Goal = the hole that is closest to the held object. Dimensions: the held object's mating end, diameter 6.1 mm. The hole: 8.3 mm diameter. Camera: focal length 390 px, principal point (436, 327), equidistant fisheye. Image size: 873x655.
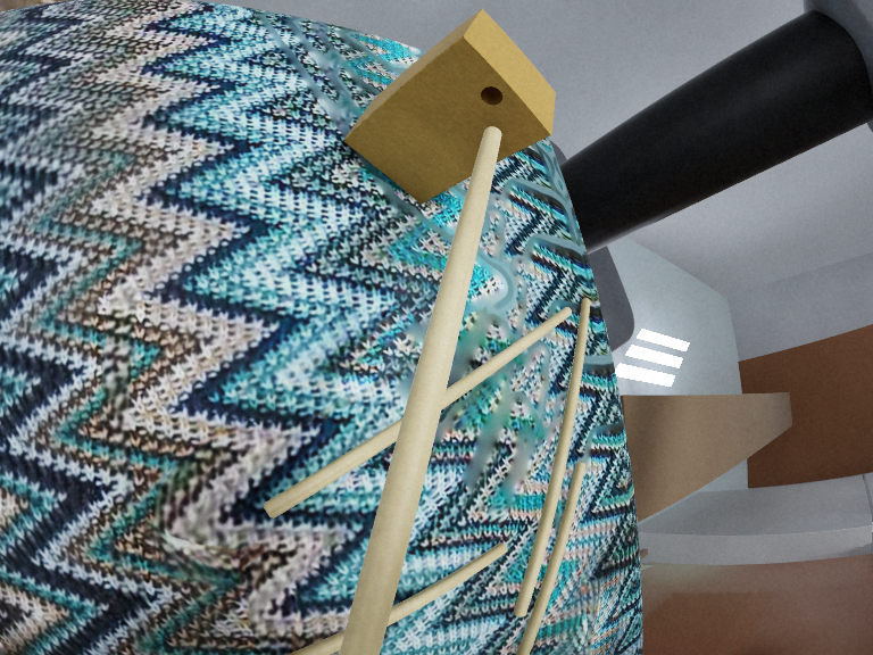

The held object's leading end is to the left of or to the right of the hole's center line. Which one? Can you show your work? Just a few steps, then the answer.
Leading end at (493, 132), hole at (491, 96)
Gap along the axis ≈ 24.5 mm
Pushed straight in, it lands at (503, 99)
Its miss has a component of 11.9 px to the right
Scale that way ≈ 2.64 px/mm
Offset = 11.9 / 2.64 = 4.5 mm
Answer: Right
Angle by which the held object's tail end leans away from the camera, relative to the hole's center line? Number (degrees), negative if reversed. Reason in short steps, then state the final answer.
Leading end at (493, 132)
50 mm back along its center line: (467, 235)
If it were straight, that would be at (460, 241)
The difference has a component of 6.6 px nearer to the camera
At about 2.49 px/mm, that's 6.6 / 2.49 = 2.7 mm
Its tail end leans asin(2.7 / 50) = 3° that way, so its leading end points further from the camera
Answer: -3
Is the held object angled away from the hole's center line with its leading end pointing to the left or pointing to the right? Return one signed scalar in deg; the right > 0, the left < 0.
-1
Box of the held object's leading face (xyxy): [484, 125, 502, 139]
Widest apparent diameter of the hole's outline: 22 px
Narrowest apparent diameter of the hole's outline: 18 px
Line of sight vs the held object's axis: 32°
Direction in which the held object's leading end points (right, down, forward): [0.23, -0.85, 0.47]
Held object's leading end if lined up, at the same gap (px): (480, 128)
